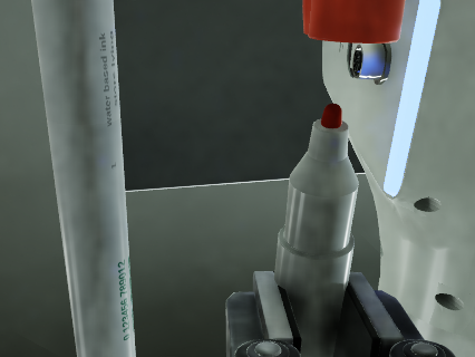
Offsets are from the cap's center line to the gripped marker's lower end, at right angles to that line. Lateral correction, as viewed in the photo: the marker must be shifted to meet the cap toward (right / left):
Right
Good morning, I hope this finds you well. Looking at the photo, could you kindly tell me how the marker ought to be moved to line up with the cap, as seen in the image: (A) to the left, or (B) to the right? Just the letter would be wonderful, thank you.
B
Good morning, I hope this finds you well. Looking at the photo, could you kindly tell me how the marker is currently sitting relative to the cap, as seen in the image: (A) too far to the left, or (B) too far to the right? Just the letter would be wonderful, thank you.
A
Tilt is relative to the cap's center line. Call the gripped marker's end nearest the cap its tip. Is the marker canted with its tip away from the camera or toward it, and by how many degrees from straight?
Tip toward the camera, 11°
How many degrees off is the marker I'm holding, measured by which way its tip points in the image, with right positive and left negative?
3°
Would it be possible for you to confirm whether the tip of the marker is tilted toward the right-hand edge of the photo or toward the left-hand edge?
It is tilted toward the right-hand edge.
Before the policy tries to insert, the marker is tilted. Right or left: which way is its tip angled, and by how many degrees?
Right, 3 degrees
